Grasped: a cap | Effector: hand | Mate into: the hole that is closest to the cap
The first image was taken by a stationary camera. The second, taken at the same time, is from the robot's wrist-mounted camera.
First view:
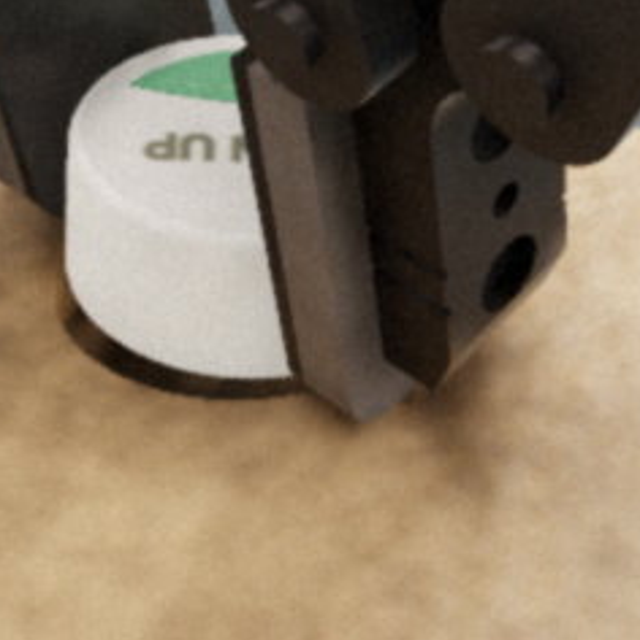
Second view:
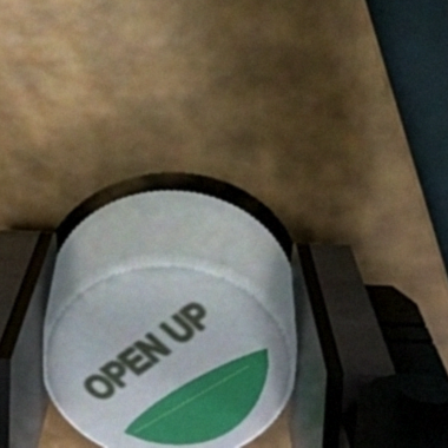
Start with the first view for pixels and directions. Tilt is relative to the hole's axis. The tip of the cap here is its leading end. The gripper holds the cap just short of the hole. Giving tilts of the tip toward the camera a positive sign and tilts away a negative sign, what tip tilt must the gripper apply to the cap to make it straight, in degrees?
+1.7°
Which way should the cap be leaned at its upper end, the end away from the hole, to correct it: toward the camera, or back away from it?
Back away from it
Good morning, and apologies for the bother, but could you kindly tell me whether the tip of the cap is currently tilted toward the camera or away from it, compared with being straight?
Away
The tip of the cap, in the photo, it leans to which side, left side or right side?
left
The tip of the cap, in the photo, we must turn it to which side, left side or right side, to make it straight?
right
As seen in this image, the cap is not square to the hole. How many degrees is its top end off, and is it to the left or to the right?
3.3 degrees, to the right
